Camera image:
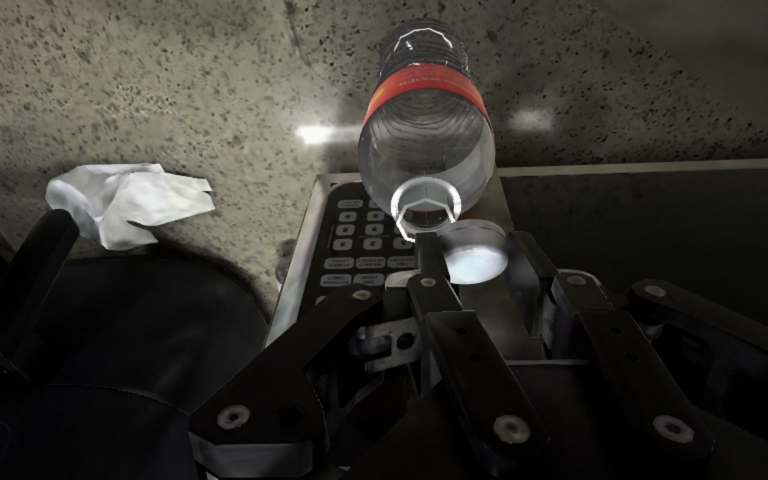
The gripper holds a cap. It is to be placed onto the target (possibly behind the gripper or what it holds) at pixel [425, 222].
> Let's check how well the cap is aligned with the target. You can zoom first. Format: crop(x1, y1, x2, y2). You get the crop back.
crop(340, 130, 560, 350)
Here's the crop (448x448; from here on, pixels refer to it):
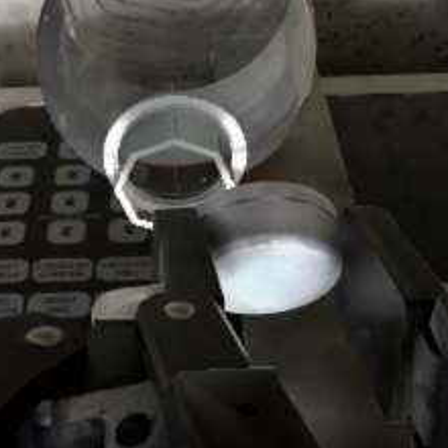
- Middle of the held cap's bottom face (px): (258, 225)
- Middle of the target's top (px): (174, 189)
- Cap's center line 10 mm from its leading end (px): (265, 271)
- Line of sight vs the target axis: 37 degrees
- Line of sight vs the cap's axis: 57 degrees
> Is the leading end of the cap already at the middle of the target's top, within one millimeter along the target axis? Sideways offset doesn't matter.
No
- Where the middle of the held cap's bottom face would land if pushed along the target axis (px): (254, 192)
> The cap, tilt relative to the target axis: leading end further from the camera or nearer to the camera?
Nearer
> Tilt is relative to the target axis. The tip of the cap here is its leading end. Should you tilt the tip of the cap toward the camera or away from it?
away
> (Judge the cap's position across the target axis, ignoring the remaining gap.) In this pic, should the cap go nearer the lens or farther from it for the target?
Nearer
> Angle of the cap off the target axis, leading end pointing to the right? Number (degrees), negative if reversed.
-1
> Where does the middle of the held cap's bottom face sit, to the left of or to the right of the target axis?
Right
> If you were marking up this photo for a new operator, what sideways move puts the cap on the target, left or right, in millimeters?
Left, 15.0 mm
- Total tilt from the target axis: 18 degrees
